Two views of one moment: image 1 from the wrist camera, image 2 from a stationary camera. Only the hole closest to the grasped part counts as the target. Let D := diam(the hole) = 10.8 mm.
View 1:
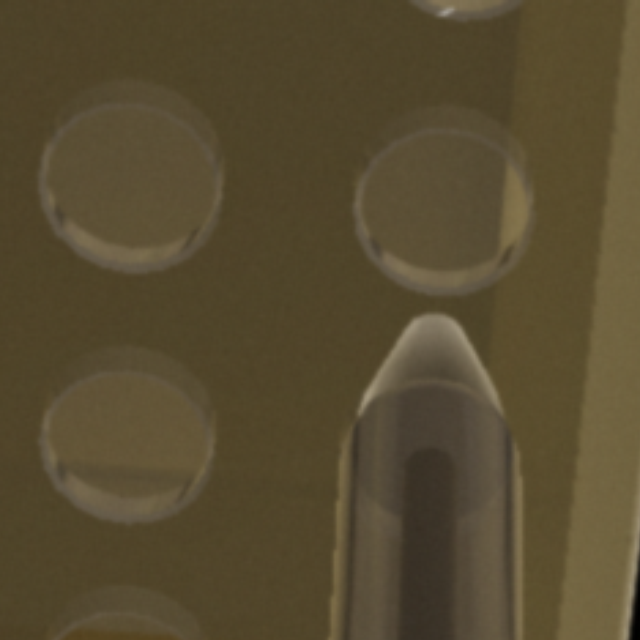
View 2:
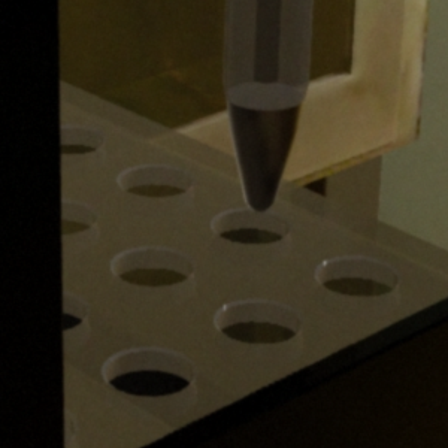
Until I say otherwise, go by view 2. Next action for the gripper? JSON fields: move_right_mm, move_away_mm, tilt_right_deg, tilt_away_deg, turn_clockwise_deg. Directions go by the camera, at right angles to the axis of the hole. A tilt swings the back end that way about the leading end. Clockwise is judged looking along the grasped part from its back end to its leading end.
{"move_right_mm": 0.4, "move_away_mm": -0.5, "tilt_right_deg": -1, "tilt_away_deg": -2, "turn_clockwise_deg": 0}
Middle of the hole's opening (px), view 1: (444, 212)
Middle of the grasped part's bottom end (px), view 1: (434, 333)
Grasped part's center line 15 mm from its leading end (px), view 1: (431, 453)
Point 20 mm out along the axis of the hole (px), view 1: (443, 366)
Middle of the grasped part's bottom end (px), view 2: (259, 208)
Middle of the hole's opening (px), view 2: (259, 321)
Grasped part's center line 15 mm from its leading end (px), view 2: (264, 95)
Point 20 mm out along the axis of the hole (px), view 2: (263, 182)
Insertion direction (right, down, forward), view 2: [0.01, 0.87, 0.48]
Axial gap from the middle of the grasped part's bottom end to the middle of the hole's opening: 16 mm
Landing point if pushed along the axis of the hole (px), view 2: (256, 319)
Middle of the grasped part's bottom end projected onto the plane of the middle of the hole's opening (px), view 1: (435, 211)

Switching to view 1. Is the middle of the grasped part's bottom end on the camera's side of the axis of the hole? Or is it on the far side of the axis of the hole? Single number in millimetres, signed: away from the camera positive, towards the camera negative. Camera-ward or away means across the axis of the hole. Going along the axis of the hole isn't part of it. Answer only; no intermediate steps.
0
